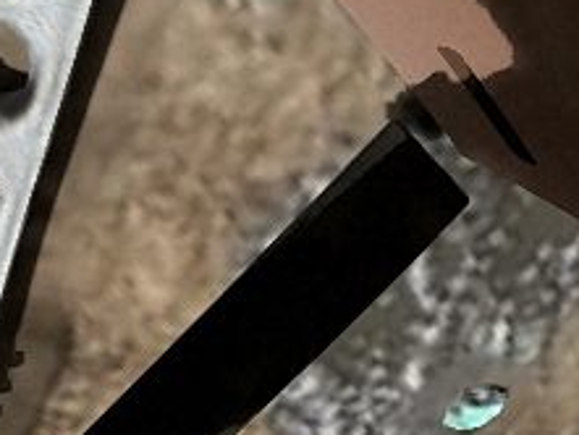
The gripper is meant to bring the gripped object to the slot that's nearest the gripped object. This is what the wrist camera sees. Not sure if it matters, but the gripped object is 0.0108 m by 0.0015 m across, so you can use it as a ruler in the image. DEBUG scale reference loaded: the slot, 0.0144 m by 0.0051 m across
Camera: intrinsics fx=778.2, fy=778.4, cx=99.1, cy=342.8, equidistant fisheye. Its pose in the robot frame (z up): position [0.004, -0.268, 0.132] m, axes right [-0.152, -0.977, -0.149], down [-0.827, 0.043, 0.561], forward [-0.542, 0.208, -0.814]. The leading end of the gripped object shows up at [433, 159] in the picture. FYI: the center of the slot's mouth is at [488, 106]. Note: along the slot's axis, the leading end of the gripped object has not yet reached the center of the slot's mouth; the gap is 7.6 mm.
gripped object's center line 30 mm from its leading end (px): [212, 382]
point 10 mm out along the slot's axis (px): [414, 175]
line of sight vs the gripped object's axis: 80.0 degrees
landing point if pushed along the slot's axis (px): [489, 106]
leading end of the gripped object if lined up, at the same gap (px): [432, 158]

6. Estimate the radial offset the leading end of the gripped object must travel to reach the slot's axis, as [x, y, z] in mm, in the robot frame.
[0.1, 0.1, -0.1]

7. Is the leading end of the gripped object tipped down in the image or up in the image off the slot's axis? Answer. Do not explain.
up

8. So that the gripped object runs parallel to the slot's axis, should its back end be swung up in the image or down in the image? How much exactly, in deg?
up, 3.3 degrees

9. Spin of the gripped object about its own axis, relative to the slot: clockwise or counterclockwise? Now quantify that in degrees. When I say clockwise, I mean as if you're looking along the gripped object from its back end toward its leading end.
counterclockwise, 12.6 degrees

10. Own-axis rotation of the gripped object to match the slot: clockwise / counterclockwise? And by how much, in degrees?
clockwise, 12.6 degrees
